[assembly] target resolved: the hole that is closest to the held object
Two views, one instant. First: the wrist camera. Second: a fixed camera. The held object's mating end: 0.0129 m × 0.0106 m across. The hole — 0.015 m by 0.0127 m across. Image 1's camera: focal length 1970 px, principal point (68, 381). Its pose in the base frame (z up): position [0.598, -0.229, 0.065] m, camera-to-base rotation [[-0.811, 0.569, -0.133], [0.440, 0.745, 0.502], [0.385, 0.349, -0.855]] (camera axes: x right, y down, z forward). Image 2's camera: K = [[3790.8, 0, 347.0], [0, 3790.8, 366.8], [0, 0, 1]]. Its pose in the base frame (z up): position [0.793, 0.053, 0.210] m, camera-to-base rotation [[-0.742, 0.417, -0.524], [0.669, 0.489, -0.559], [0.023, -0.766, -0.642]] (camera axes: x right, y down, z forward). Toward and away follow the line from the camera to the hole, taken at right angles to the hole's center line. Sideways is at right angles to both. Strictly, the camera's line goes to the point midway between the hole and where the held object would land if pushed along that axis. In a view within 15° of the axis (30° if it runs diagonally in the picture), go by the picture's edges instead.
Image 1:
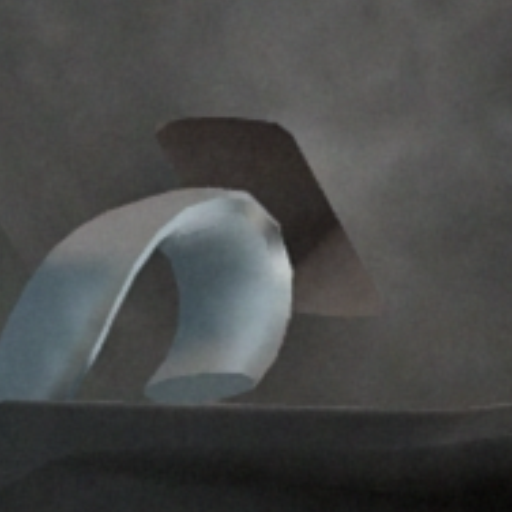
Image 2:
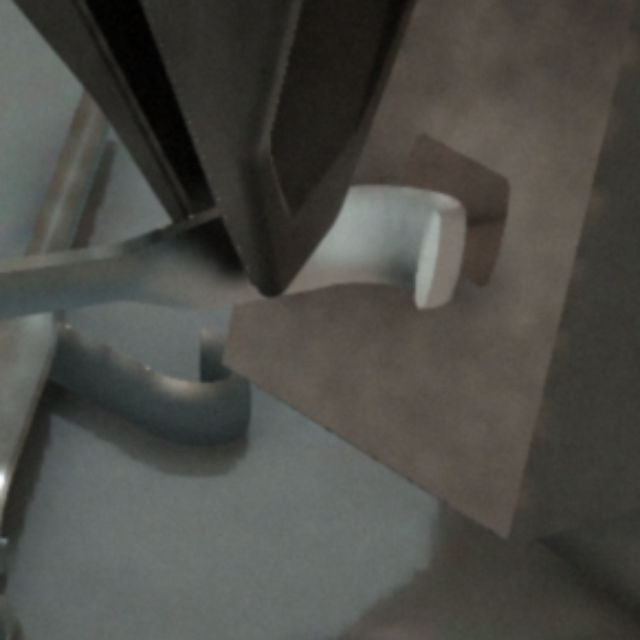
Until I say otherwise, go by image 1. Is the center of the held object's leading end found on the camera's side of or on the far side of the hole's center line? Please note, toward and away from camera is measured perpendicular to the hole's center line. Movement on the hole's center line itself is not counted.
Far side

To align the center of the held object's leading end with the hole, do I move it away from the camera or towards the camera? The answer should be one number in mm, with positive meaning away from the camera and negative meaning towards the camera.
-3.1

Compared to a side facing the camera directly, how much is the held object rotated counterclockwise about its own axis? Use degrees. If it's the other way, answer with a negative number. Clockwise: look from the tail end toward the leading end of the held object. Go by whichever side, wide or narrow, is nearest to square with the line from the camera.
-28

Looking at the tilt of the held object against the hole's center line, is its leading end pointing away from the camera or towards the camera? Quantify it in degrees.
2 degrees away

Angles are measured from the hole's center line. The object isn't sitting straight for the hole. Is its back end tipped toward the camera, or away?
Toward

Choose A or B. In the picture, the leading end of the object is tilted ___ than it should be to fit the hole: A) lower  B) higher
B

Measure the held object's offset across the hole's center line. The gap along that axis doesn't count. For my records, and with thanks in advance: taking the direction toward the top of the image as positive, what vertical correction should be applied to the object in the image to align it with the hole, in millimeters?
-2.3 mm

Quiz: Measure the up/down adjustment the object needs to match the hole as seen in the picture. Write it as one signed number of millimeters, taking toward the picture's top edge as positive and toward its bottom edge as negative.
-2.3 mm

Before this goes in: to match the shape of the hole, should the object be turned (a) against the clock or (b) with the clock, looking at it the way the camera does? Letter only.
b

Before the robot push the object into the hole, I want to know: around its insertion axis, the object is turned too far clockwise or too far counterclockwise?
Too far counterclockwise
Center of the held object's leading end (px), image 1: (216, 216)
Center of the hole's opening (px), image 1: (267, 218)
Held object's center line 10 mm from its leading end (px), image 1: (143, 342)
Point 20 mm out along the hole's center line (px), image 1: (48, 437)
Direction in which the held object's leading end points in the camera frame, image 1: [0.46, -0.78, 0.41]
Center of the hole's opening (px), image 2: (451, 209)
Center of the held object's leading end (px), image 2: (436, 241)
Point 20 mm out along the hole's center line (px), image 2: (318, 236)
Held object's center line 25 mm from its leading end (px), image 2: (311, 261)
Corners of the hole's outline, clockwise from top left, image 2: (414, 128), (515, 182), (489, 292), (390, 236)
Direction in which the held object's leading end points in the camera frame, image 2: [0.53, -0.11, 0.84]
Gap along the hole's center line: 0.6 mm
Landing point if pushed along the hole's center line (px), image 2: (441, 240)
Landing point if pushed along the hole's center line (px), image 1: (223, 209)
